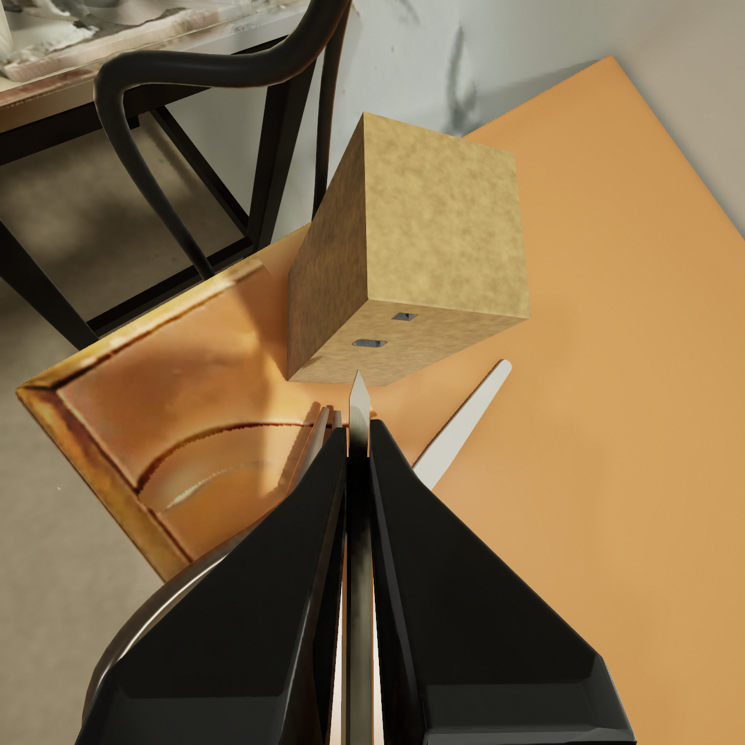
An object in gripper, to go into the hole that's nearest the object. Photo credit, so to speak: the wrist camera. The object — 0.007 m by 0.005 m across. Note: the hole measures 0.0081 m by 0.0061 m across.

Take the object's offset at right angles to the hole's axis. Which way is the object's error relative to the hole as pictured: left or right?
Left
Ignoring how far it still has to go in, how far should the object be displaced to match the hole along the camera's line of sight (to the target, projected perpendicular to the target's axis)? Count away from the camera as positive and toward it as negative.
+2.2 mm
